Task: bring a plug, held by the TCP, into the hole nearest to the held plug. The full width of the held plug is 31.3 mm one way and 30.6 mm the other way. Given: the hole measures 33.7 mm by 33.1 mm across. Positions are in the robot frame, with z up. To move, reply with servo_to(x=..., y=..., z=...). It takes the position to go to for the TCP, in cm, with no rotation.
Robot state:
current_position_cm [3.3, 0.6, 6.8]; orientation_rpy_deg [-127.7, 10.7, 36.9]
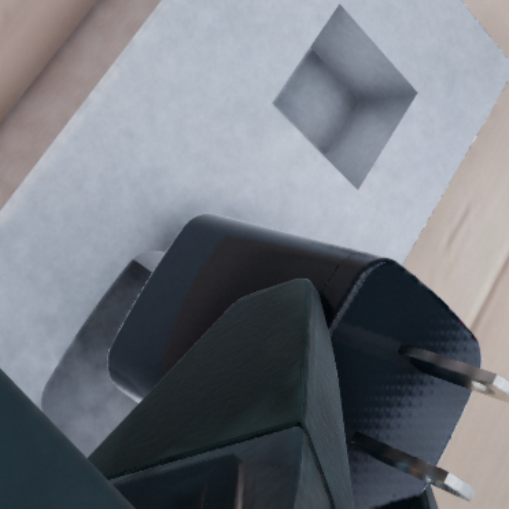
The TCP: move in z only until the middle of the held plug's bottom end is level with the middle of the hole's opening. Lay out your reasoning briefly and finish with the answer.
Now at [3.3, 0.6, 6.8]
Move by [0.0, 0.0, -0.6]
x: 3.3 + 0.0 = 3.3
y: 0.6 + 0.0 = 0.6
z: 6.8 - 0.6 = 6.2
Final answer: servo_to(x=3.3, y=0.6, z=6.2)
